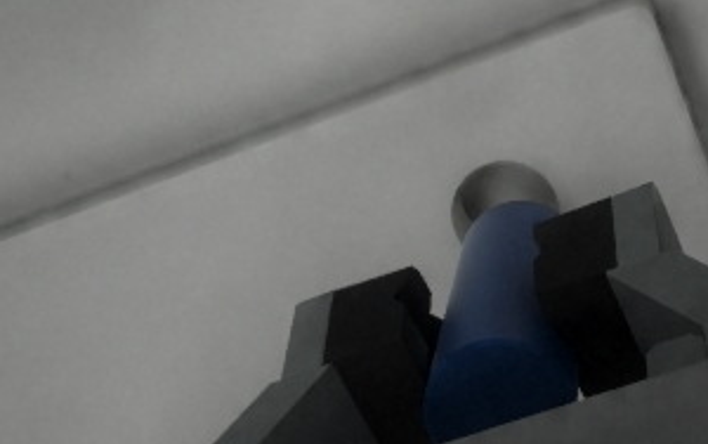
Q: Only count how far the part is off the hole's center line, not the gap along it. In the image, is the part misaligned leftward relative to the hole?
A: No

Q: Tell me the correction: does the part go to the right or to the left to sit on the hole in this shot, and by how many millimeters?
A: To the left, 3.4 millimeters

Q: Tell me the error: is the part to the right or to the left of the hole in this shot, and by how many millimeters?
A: To the right, 3.4 millimeters

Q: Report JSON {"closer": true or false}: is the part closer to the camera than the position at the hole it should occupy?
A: {"closer": true}

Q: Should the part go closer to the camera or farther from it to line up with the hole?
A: Farther

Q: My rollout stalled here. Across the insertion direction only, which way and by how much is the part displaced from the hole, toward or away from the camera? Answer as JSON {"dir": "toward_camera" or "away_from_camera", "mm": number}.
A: {"dir": "toward_camera", "mm": 4.9}
